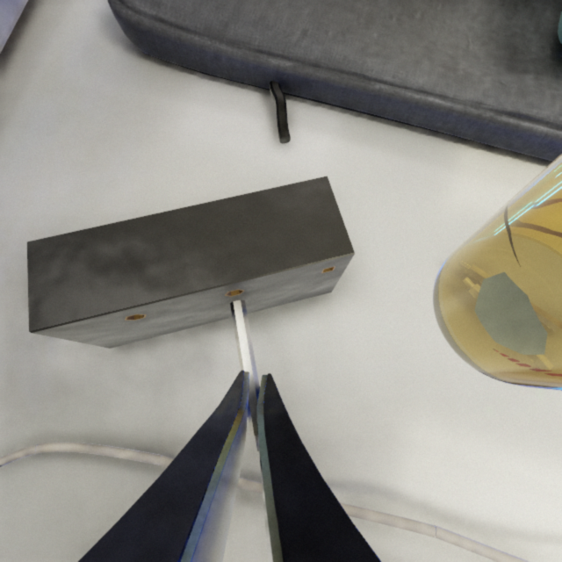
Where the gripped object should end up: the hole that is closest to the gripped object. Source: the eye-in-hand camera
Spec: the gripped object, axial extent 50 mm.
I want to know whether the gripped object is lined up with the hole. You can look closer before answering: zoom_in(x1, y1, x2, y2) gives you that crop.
zoom_in(190, 270, 310, 390)
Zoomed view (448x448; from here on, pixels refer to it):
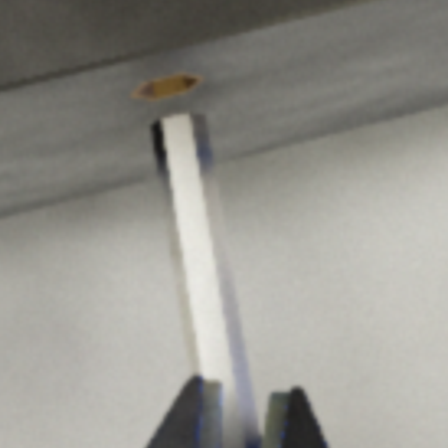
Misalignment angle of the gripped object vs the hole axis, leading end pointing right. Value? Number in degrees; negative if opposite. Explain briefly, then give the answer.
Leading end at (178, 120)
30 mm back along its center line: (229, 433)
If it were straight, that would be at (247, 429)
The difference has a component of 19.0 px left
At about 11.1 px/mm, that's 19.0 / 11.1 = 1.7 mm
Its back end leans asin(1.7 / 30) = 3° that way, so its leading end points right
=> 3
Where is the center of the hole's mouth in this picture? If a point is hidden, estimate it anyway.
(167, 87)
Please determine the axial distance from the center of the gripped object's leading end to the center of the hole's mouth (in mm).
2.6
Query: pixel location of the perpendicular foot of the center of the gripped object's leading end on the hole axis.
(172, 112)
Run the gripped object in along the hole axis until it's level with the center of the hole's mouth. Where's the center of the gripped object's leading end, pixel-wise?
(172, 95)
